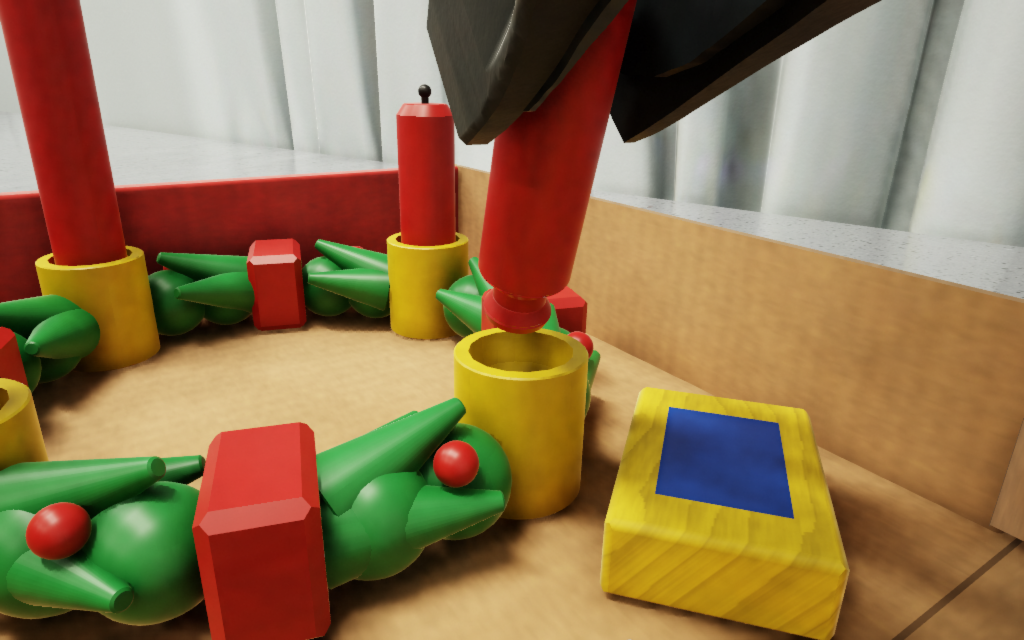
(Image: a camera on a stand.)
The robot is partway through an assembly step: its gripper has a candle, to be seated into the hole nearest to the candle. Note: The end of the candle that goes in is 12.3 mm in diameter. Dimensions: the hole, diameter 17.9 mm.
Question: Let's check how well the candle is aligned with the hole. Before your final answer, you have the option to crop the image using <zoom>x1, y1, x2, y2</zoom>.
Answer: <zoom>270, 60, 650, 440</zoom>
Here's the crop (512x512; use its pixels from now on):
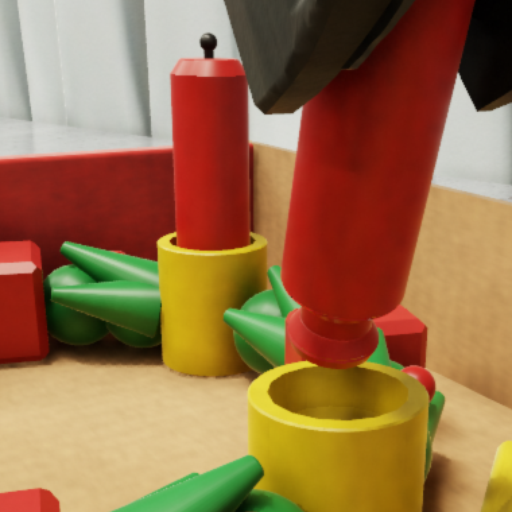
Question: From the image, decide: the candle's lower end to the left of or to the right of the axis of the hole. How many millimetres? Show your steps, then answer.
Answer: Leading end at [331, 343], hole at [338, 390]
Gap along the axis ≈ 5.3 mm
Pushed straight in, it lands at [330, 379]
Its miss has a component of 7.8 px to the left
Scale that way ≈ 7.44 px/mm
Offset = 7.8 / 7.44 = 1.0 mm
Answer: 1.0 mm left
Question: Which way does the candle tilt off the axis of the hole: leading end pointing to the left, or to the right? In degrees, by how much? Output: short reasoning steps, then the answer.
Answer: Leading end at [331, 343]
30 mm back along its center line: [369, 138]
If it were straight, that would be at [336, 113]
The difference has a component of 32.4 px to the right
At about 8.47 px/mm, that's 32.4 / 8.47 = 3.8 mm
Its top leans asin(3.8 / 30) = 7° that way, so its leading end points to the left
Answer: 7 degrees left
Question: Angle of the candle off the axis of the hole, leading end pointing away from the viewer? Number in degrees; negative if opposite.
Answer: 18
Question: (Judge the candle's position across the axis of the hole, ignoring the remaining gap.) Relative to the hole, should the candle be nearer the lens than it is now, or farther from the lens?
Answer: Nearer
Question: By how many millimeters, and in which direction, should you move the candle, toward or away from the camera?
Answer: 3.8 mm toward the camera
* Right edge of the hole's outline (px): [408, 392]
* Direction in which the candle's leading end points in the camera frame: [-0.14, 0.77, 0.62]
